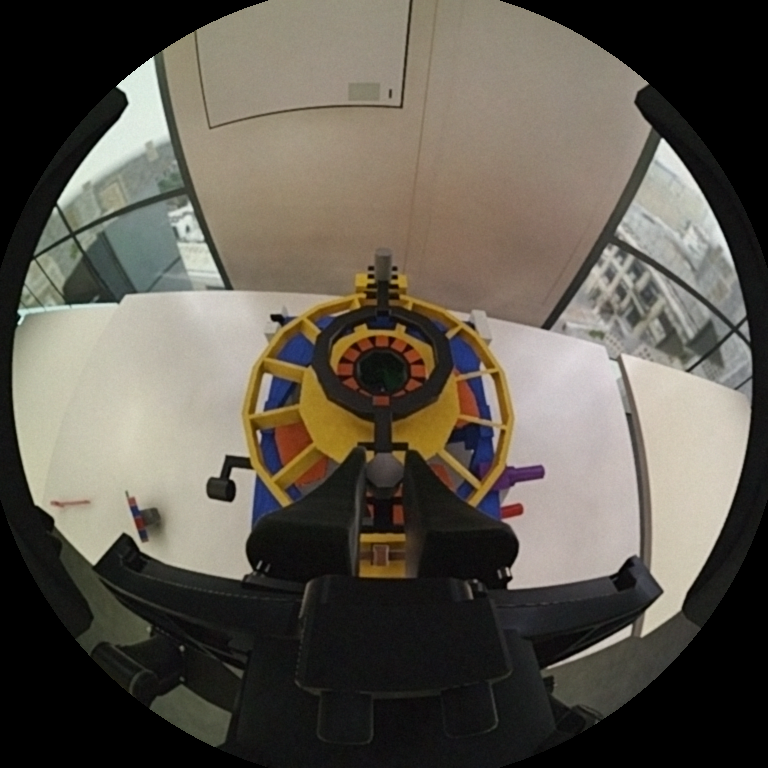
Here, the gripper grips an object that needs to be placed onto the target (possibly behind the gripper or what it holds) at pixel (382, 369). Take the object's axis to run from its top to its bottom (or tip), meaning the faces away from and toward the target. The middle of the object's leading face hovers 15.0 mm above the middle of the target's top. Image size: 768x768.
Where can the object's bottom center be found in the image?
[382, 358]

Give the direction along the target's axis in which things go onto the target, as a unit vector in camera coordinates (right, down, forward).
[-0.05, 0.48, 0.87]

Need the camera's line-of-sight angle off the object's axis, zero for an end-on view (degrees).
40°

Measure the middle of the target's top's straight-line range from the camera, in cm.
18.7 cm

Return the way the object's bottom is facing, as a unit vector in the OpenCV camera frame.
[-0.03, 0.57, 0.82]

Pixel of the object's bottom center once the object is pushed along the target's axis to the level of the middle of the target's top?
[381, 370]

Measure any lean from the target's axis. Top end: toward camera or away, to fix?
toward

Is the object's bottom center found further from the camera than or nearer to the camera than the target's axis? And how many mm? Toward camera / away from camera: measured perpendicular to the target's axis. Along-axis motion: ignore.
nearer, 1 mm

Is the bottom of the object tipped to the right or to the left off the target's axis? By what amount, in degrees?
right, 1°
